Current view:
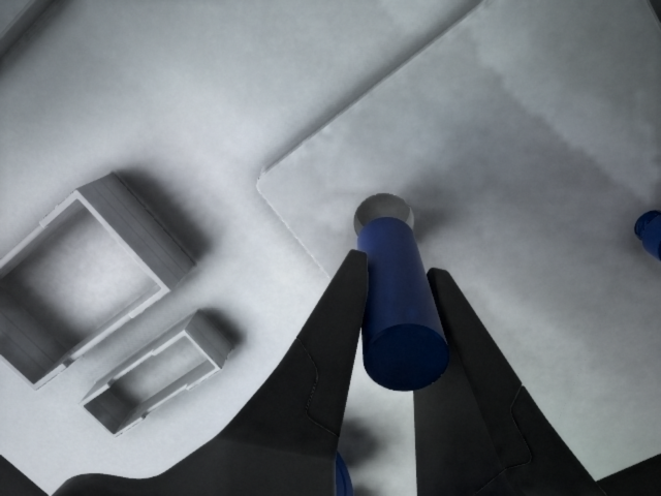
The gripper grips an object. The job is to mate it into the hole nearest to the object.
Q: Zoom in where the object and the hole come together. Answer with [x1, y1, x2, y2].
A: [230, 130, 510, 410]
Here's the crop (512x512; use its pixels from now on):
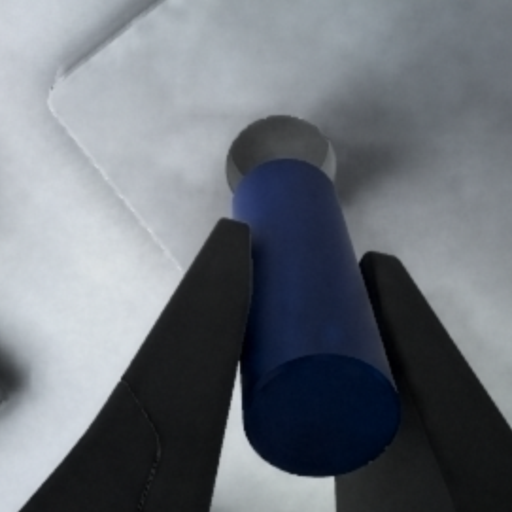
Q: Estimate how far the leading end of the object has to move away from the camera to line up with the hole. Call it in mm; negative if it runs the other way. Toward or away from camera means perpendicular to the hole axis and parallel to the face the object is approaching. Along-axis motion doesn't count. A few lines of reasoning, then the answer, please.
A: Leading end at x=284, y=206, hole at x=280, y=168
Gap along the axis ≈ 6.1 mm
Pushed straight in, it lands at x=283, y=192
Its miss has a component of 24.0 px farther from the camera
Scale that way ≈ 6.04 px/mm
Offset = 24.0 / 6.04 = 4.0 mm
So: -4.0
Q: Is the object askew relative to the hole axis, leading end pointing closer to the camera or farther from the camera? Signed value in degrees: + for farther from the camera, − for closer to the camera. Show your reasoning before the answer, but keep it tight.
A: If it were straight, the object would be seen about 21° from end-on
It's seen about 27° from end-on
Its tail end leans 27 - 21 = 6° farther from the camera, so its leading end points closer to the camera
So: -6
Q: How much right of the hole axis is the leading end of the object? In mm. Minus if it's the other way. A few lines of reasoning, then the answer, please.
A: Leading end at x=284, y=206, hole at x=280, y=168
Gap along the axis ≈ 6.1 mm
Pushed straight in, it lands at x=283, y=192
Its miss has a component of 1.2 px right
Scale that way ≈ 6.43 px/mm
Offset = 1.2 / 6.43 = 0.2 mm
So: 0.2
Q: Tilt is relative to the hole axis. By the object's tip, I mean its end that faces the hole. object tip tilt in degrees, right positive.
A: -3
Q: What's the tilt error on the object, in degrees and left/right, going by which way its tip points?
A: 3° left
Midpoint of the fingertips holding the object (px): x=285, y=260
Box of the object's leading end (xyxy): [231, 157, 338, 252]
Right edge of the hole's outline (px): x=335, y=164
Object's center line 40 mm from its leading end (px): x=312, y=367
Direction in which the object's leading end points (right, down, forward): [0.03, -0.45, 0.89]
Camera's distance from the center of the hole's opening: 13.8 cm
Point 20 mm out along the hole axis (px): x=283, y=214
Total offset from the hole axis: 4.0 mm
